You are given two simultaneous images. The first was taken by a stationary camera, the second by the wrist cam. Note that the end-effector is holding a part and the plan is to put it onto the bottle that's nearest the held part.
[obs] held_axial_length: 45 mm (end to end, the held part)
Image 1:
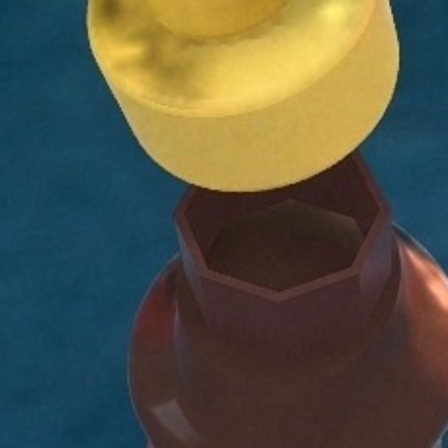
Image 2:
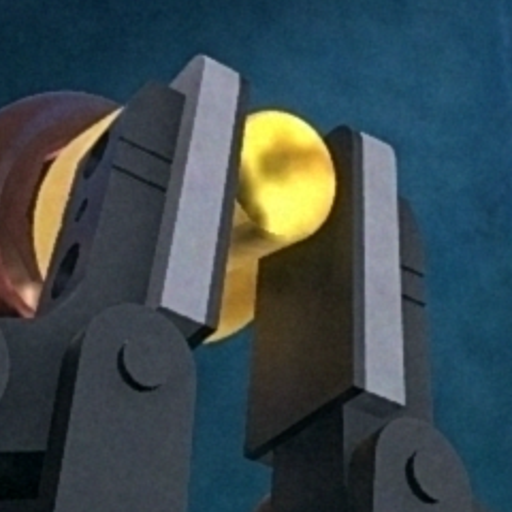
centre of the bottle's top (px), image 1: (282, 209)
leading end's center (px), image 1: (264, 81)
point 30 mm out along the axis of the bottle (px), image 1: (265, 55)
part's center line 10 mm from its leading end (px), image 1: (244, 29)
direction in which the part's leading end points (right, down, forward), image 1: [0.20, 0.44, 0.87]
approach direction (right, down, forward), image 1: [0.04, 0.50, 0.86]
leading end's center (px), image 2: (139, 232)
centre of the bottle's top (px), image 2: (102, 209)
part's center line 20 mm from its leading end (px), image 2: (194, 209)
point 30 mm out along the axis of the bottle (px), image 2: (146, 188)
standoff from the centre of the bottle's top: 19.4 mm
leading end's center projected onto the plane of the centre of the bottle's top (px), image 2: (111, 242)
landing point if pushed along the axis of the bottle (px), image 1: (275, 177)
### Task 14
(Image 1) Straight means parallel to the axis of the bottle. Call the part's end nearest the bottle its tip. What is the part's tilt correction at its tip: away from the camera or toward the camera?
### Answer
The tip needs 2° toward the camera.
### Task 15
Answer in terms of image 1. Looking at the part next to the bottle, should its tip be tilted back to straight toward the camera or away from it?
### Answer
Its tip should be tilted back toward the camera.
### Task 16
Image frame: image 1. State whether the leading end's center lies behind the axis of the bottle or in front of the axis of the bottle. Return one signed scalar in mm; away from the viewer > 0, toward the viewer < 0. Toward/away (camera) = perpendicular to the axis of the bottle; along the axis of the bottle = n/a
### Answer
5.7
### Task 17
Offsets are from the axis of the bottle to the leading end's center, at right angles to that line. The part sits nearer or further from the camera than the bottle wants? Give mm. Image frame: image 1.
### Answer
Further, 5.7 mm.
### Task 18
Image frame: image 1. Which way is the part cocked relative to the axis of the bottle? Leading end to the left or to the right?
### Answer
right
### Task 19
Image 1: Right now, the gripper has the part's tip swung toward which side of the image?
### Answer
Right
